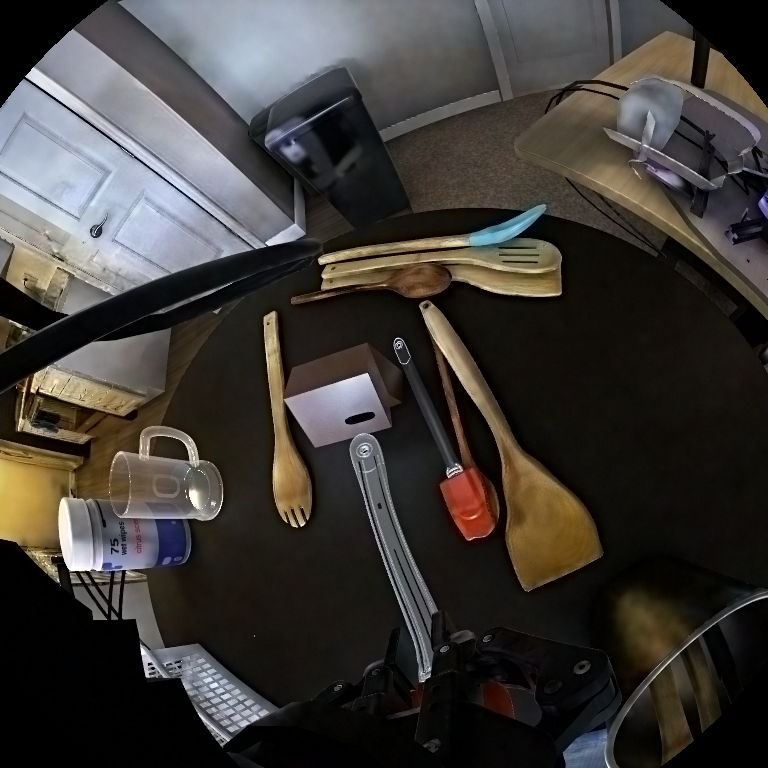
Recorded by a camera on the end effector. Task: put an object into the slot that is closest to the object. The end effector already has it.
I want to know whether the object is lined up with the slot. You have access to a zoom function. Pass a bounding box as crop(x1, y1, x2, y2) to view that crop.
crop(250, 370, 420, 540)
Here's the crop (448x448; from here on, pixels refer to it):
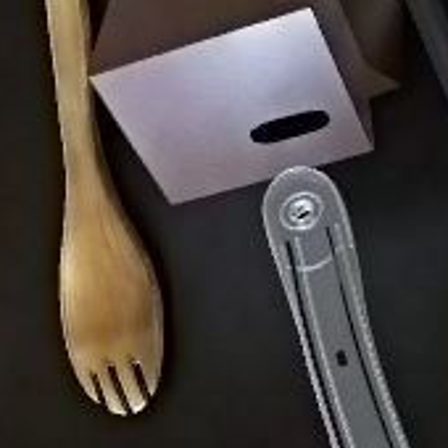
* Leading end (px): (290, 172)
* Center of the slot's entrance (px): (289, 127)
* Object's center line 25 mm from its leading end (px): (311, 240)
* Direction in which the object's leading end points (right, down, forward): [-0.27, -0.64, 0.71]
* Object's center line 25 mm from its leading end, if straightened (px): (290, 236)
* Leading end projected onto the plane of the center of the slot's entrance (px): (290, 126)
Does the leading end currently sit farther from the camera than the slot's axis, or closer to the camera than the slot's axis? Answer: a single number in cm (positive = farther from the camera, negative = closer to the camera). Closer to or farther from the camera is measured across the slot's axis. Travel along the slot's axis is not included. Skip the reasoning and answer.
0.0
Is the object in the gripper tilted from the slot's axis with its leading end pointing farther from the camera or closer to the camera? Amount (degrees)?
6.3 degrees closer
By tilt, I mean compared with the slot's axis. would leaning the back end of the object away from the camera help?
no
